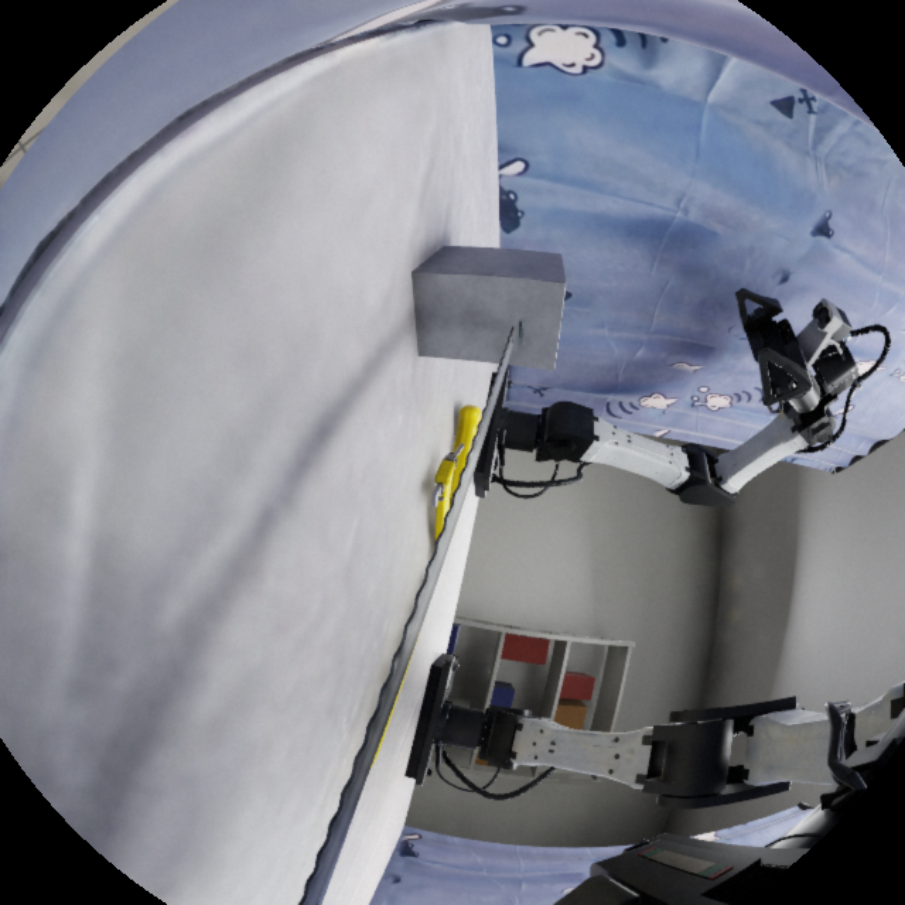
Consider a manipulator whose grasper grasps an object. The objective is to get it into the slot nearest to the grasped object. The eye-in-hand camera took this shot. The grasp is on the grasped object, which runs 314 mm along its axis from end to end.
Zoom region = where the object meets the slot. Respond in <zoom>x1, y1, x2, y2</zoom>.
<zoom>440, 270, 590, 420</zoom>
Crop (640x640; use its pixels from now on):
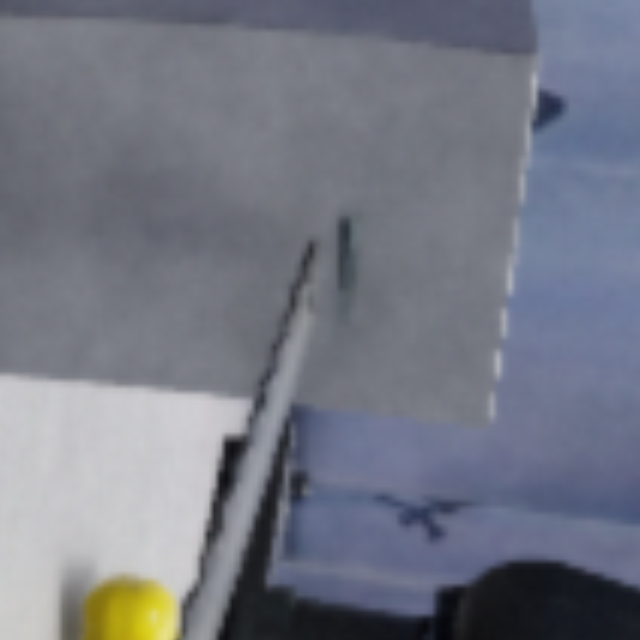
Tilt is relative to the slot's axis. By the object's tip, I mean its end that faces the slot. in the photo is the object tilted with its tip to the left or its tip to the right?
right
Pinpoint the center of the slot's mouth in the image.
(345, 269)
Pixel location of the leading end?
(318, 268)
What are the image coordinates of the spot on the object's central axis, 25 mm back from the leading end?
(283, 376)
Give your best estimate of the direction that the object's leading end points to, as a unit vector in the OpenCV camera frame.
[0.27, -0.66, 0.70]
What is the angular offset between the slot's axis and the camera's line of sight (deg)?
25
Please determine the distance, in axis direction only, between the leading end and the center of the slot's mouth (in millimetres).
2.1
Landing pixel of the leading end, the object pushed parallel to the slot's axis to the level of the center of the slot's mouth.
(319, 260)
